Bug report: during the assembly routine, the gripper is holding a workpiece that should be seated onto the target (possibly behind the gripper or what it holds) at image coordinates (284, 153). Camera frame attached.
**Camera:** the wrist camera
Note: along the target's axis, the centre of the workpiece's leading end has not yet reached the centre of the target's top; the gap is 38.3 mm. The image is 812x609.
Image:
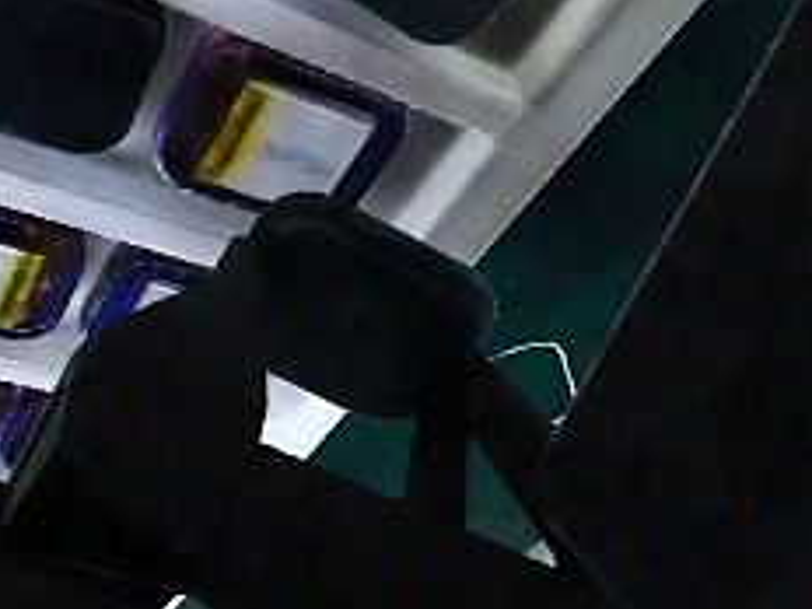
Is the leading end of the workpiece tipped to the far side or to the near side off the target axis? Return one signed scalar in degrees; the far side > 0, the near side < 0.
16

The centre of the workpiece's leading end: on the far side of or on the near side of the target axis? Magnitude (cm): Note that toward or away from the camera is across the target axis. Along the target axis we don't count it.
far side, 0.78 cm

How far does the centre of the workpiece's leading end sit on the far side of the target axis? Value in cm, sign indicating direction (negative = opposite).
0.78

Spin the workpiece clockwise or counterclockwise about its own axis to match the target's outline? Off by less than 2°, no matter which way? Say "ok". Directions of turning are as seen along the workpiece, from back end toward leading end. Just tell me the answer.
ok

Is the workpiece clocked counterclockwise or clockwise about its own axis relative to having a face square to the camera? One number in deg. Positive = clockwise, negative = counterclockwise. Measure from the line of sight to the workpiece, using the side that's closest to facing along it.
24

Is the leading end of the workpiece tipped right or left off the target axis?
right

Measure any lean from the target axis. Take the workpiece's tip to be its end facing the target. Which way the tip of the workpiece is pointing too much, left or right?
It points too much to the right.
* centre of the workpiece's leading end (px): [349, 312]
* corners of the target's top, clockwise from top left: [248, 78], [379, 126], [315, 219], [191, 180]
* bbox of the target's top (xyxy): [191, 78, 379, 219]
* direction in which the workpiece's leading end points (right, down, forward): [0.13, -0.54, 0.83]
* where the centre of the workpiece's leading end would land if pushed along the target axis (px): [321, 176]
